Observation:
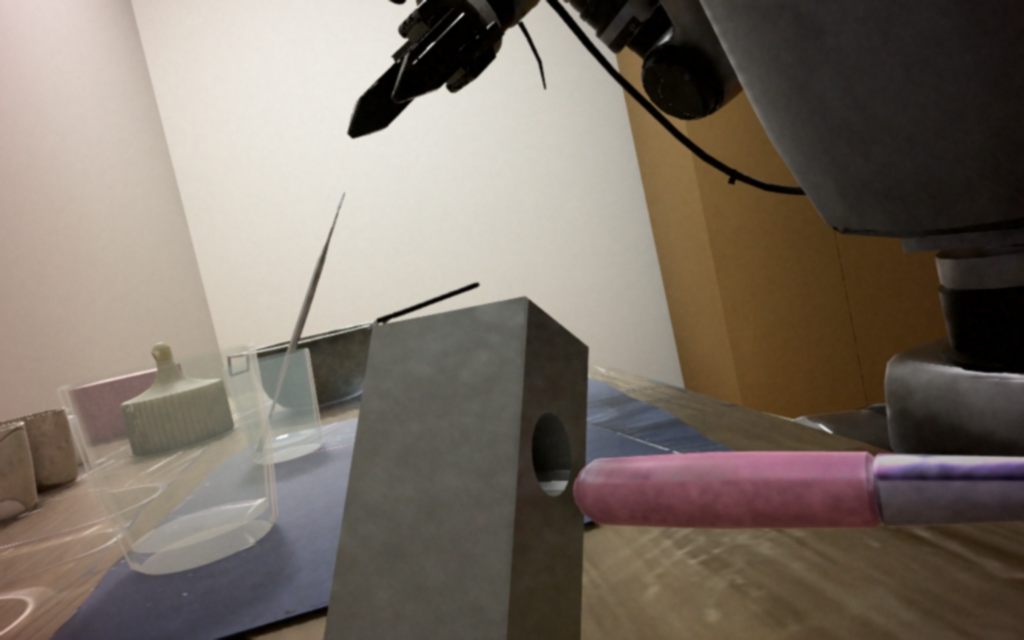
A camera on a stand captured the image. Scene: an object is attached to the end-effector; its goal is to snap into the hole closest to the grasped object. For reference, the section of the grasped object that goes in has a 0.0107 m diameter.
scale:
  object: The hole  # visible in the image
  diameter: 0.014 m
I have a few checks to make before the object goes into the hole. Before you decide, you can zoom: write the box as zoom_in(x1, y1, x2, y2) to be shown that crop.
zoom_in(460, 280, 820, 640)
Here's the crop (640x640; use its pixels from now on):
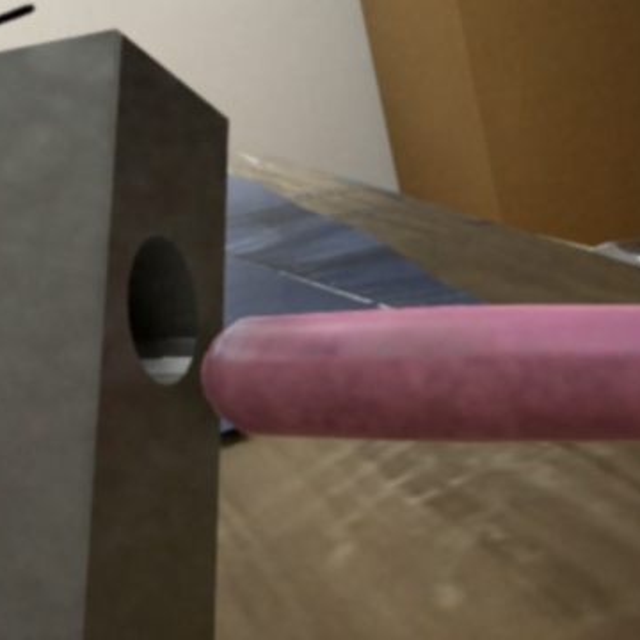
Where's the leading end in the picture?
(211, 376)
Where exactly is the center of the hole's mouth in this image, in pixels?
(163, 309)
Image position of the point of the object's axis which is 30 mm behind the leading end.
(550, 373)
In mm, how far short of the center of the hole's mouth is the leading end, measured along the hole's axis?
5.4 mm
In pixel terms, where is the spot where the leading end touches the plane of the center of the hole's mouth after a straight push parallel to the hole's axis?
(159, 378)
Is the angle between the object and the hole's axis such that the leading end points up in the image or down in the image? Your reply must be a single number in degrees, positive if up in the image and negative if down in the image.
1.7
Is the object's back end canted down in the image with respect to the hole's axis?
yes
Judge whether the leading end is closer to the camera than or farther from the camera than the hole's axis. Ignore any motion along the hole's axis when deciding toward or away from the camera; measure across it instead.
closer
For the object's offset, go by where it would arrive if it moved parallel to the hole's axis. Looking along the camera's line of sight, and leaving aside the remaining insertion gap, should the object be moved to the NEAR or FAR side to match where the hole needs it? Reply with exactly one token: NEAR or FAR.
FAR
